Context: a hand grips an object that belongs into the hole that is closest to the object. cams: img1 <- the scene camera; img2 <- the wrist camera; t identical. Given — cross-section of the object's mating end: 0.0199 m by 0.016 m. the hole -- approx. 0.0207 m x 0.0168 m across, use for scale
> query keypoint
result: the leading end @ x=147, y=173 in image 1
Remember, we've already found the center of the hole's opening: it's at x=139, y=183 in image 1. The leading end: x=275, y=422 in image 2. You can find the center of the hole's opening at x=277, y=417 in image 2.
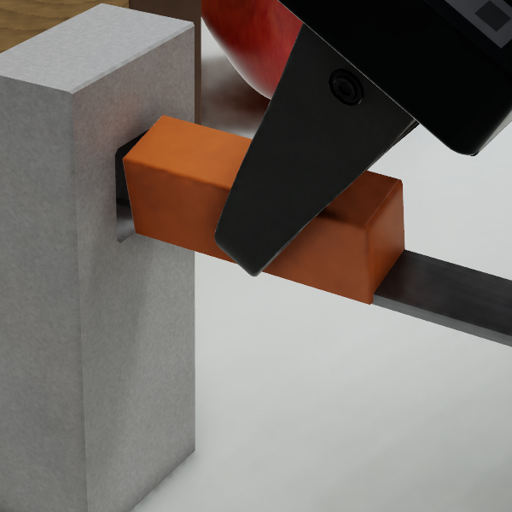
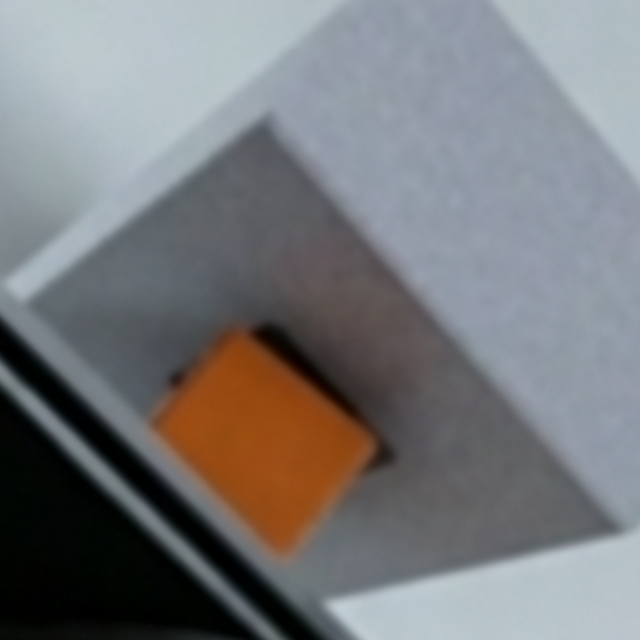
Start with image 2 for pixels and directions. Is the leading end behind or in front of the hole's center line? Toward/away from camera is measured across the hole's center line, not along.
in front

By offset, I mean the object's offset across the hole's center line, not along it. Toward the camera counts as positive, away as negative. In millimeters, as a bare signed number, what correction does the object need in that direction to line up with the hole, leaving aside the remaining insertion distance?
-3

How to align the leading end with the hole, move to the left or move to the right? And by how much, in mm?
0 mm

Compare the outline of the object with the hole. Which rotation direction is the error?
Counterclockwise

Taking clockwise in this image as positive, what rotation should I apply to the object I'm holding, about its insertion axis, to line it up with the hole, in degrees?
+15°

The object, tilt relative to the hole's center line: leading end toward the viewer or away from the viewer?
toward

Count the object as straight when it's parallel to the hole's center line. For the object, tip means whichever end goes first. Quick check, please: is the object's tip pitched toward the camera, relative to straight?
Yes
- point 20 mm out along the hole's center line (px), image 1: x=225, y=205
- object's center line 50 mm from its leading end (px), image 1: x=373, y=239
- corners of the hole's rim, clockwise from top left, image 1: x=114, y=150, x=161, y=121, x=162, y=213, x=117, y=245
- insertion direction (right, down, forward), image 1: [-0.87, -0.24, 0.43]
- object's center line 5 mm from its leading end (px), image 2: x=243, y=462
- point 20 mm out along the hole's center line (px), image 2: x=149, y=573
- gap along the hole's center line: 2 mm
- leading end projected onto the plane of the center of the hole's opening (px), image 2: x=289, y=405
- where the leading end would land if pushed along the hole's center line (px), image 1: x=137, y=171
